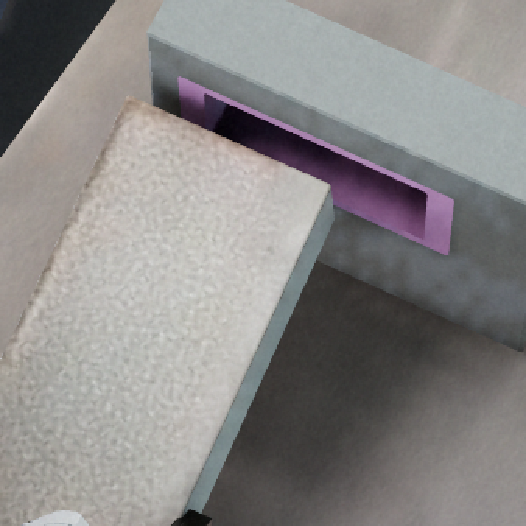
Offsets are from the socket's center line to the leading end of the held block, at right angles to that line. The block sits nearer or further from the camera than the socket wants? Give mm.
Further, 5 mm.
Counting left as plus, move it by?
-19 mm
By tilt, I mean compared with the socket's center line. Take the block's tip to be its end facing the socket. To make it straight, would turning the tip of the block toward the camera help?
No
